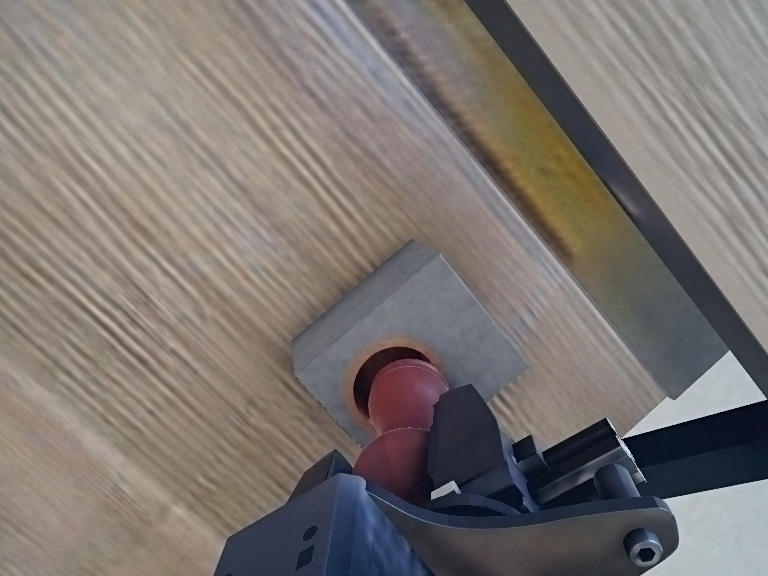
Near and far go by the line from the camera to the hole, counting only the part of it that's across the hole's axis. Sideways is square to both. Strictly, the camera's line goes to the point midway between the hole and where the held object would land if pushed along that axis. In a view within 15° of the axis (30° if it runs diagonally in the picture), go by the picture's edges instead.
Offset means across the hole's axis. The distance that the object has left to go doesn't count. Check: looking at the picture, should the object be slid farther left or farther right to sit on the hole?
Farther left
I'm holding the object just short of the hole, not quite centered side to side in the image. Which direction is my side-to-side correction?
Leftward.
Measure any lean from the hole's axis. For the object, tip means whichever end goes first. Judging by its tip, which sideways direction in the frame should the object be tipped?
Left
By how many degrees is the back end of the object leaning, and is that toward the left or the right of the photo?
14.0°, toward the left.
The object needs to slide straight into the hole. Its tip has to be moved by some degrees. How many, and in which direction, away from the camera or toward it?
2.7 degrees, away from the camera.
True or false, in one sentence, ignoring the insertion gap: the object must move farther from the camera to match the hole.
False, it must not move farther from the camera.
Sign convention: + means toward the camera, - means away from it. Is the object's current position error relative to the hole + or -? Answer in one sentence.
The error is -.
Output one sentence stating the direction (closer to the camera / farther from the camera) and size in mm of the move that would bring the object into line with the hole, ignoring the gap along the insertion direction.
Move it 1.7 mm closer to the camera.
